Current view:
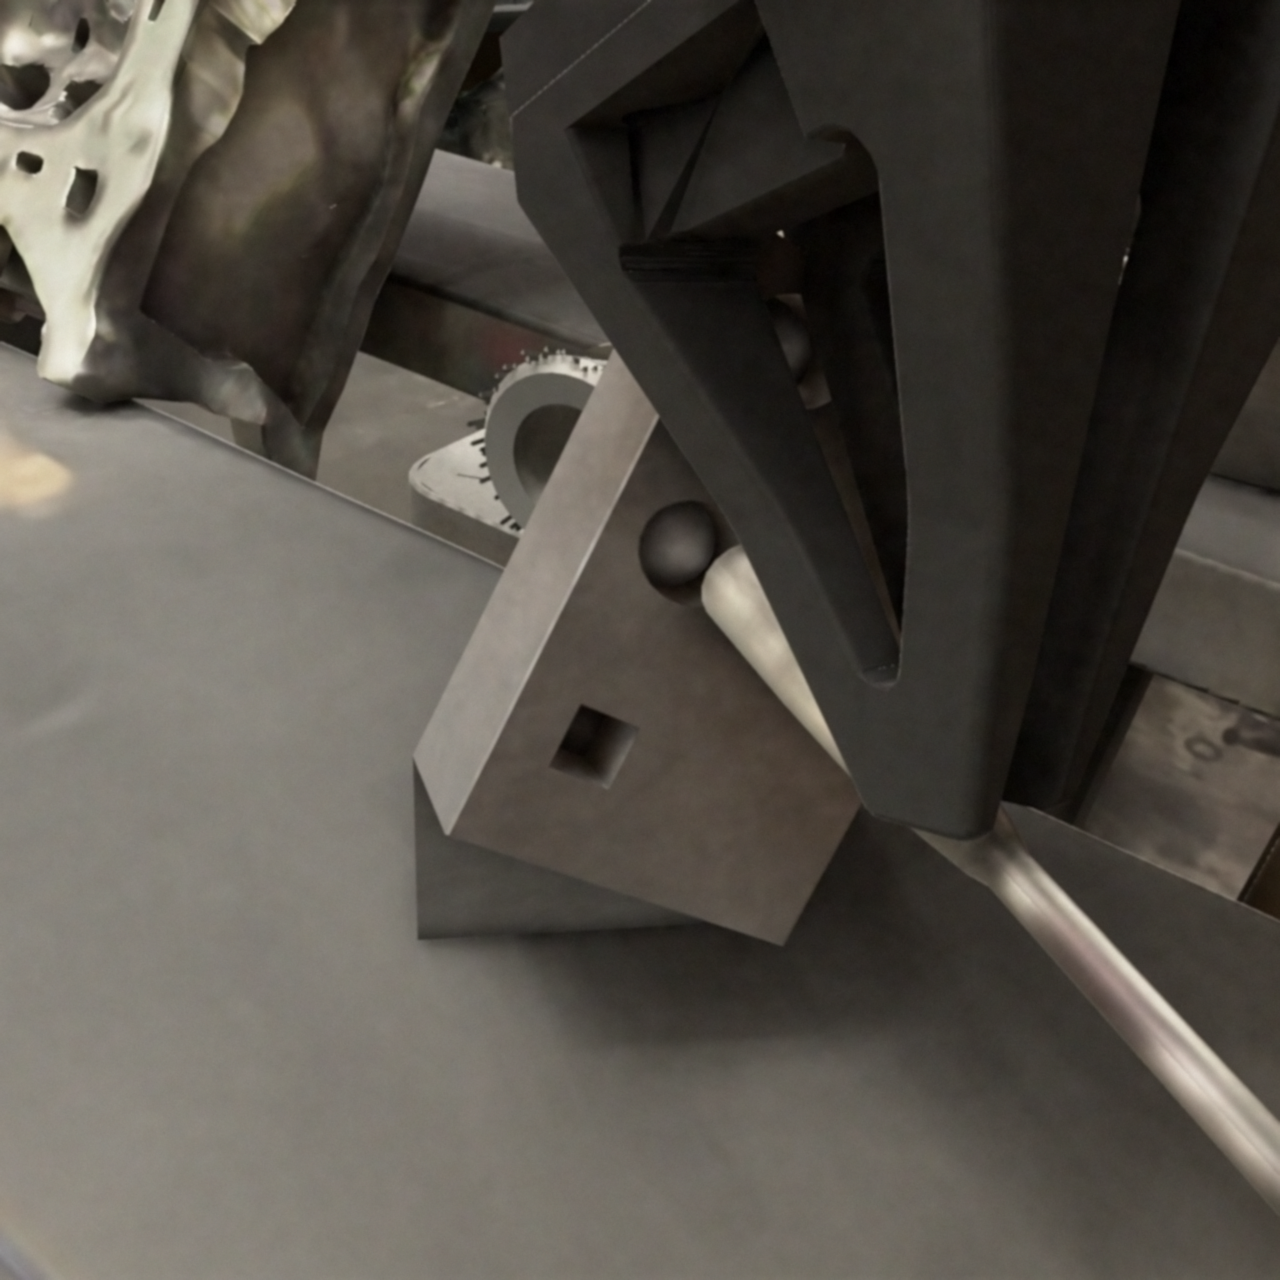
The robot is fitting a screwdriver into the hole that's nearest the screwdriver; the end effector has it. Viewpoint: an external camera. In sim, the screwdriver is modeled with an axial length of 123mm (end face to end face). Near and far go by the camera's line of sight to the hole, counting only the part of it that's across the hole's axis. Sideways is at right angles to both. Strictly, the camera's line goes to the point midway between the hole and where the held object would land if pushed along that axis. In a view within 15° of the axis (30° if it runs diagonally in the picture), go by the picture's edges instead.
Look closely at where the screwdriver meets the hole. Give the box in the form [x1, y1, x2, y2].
[550, 450, 860, 760]
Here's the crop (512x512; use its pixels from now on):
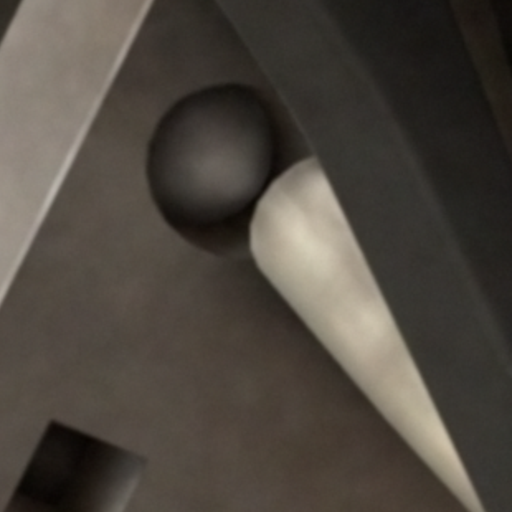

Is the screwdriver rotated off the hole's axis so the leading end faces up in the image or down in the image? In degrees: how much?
Up, 13 degrees

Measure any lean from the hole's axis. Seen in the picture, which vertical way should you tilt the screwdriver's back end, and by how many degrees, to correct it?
Up, 13°

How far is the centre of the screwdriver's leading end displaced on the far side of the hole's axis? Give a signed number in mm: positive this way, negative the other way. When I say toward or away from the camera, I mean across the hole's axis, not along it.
6.6

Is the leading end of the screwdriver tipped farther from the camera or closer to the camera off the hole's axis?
Closer

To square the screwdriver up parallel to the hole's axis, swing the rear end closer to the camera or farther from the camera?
Closer

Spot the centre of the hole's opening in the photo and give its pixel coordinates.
(237, 172)

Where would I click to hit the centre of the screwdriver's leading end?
(325, 217)

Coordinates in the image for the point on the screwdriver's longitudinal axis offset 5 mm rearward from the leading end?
(360, 256)

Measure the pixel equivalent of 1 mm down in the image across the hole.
13.2

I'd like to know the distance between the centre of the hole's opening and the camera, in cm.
14.6 cm

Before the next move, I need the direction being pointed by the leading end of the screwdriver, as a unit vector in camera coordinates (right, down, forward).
[-0.45, -0.60, 0.66]

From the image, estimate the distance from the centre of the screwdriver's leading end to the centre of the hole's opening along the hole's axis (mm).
3.6 mm

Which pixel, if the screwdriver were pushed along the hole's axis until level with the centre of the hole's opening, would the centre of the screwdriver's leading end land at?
(306, 206)

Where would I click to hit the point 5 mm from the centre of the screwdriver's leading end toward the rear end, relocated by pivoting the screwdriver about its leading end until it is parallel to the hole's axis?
(354, 234)

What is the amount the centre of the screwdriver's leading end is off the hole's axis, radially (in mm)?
6.6 mm
